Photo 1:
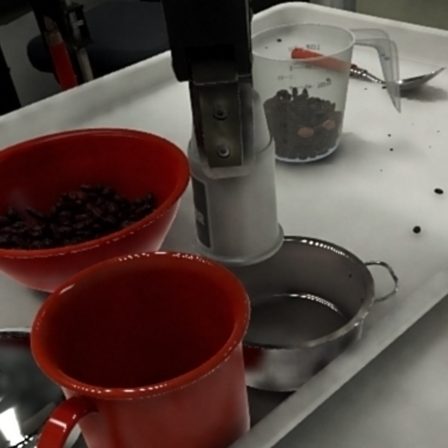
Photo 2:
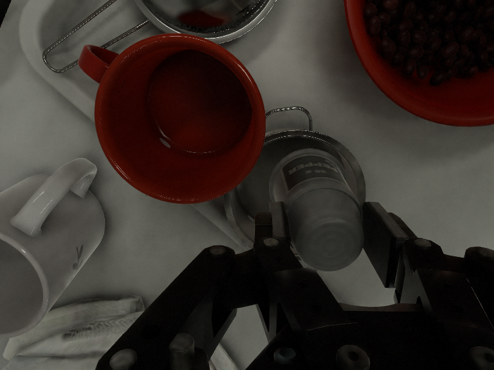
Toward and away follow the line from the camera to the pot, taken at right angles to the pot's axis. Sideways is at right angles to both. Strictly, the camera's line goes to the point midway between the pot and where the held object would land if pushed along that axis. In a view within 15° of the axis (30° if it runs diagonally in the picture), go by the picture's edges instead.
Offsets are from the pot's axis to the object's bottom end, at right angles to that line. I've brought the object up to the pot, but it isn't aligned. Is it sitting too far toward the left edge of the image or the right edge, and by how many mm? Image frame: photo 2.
The right edge, 10.7 mm
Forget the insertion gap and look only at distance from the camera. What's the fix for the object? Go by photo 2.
Move it away from the camera.
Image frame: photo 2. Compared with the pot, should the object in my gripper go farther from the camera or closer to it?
It should go farther from the camera.
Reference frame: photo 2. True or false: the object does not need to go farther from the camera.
False
